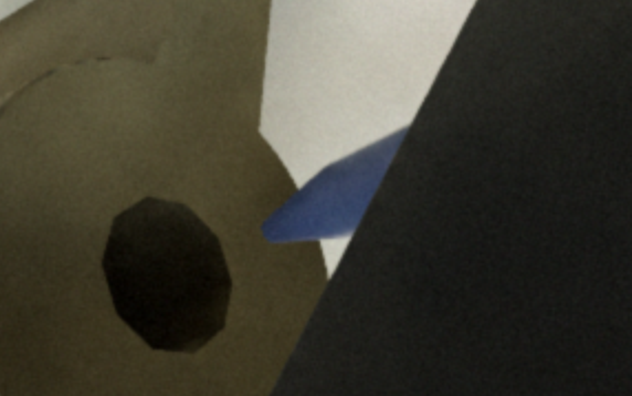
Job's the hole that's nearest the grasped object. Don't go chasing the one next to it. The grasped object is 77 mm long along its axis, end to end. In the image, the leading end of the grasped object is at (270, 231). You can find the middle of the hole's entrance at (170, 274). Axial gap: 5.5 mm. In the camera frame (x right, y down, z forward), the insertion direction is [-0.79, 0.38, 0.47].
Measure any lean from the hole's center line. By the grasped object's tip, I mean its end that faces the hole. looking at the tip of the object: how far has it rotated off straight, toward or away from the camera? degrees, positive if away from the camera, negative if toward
-4°

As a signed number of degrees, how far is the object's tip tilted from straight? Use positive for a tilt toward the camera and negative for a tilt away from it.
+4°

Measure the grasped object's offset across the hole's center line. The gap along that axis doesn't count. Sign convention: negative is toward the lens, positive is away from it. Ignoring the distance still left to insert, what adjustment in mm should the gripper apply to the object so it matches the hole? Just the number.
-6
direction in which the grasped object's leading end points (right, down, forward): [-0.83, 0.39, 0.40]
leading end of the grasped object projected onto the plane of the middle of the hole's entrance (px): (222, 252)
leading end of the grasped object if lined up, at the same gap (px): (219, 252)
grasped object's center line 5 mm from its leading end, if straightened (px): (315, 211)
